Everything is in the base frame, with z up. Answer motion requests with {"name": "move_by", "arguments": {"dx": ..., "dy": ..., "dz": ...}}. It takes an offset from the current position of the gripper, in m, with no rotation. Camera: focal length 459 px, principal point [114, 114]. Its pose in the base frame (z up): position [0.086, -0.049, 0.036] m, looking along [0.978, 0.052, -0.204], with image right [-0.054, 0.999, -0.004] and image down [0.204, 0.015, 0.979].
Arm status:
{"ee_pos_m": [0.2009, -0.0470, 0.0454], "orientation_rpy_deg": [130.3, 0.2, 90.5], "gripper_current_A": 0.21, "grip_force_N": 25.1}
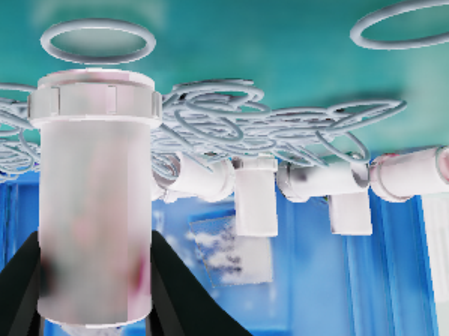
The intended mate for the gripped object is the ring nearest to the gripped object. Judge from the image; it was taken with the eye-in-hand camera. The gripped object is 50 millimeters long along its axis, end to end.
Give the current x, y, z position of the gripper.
[0.2009, -0.0470, 0.0454]
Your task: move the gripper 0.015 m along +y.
{"name": "move_by", "arguments": {"dx": 0.0000, "dy": 0.0150, "dz": 0.0000}}
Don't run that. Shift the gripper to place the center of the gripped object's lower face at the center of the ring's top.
{"name": "move_by", "arguments": {"dx": -0.0099, "dy": 0.0002, "dz": -0.0046}}
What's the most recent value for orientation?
[130.3, 0.2, 90.5]
